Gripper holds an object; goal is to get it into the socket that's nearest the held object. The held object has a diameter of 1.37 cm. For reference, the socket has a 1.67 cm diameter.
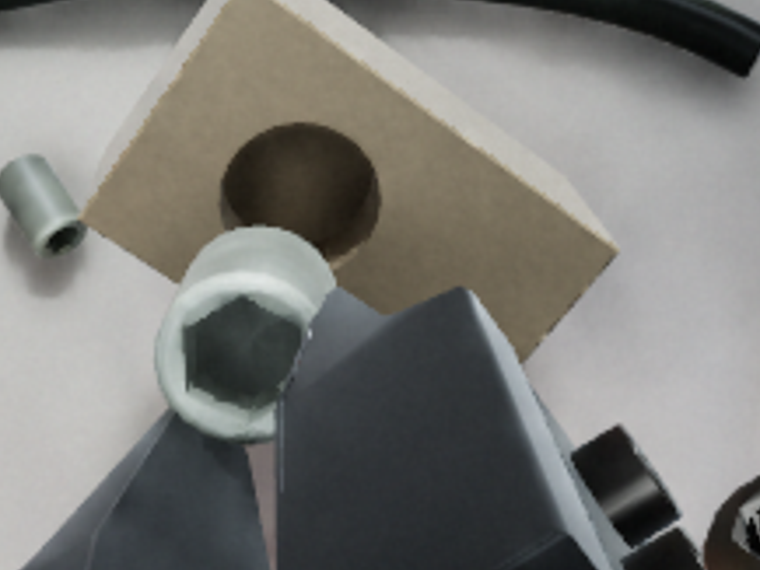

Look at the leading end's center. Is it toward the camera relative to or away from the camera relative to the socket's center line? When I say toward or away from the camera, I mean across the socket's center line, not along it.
away

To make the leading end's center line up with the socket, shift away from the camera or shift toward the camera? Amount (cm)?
toward, 0.17 cm

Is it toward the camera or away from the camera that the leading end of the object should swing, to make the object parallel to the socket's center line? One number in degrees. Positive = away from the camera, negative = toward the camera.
-6

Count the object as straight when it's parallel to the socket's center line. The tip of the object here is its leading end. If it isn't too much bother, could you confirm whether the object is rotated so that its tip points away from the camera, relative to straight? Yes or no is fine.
Yes

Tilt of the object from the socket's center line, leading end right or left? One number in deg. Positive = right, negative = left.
4
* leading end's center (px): (260,300)
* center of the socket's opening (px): (299,201)
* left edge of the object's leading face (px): (182,303)
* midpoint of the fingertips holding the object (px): (283,360)
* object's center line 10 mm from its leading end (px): (251,334)
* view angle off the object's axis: 16°
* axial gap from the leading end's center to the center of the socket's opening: 2.29 cm
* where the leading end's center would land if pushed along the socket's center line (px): (259,219)
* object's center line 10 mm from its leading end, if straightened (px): (261,346)
